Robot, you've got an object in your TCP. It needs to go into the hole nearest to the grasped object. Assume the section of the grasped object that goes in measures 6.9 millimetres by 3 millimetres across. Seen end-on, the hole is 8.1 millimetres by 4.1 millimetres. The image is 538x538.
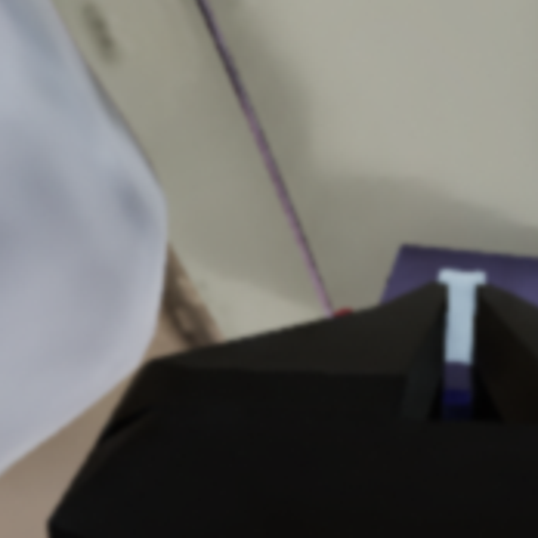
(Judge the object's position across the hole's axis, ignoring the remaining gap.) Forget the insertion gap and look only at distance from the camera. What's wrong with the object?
Too far from the camera.

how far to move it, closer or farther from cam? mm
closer, 2 mm

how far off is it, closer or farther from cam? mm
farther, 2 mm

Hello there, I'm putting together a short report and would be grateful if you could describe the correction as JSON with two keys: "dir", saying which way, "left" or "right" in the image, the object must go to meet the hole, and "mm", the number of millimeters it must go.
{"dir": "left", "mm": 2}

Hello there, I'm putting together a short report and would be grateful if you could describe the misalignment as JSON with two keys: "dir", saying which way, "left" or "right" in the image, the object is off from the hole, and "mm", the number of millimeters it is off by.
{"dir": "right", "mm": 2}

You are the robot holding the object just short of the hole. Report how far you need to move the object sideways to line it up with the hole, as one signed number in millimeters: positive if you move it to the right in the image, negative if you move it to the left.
-2 mm
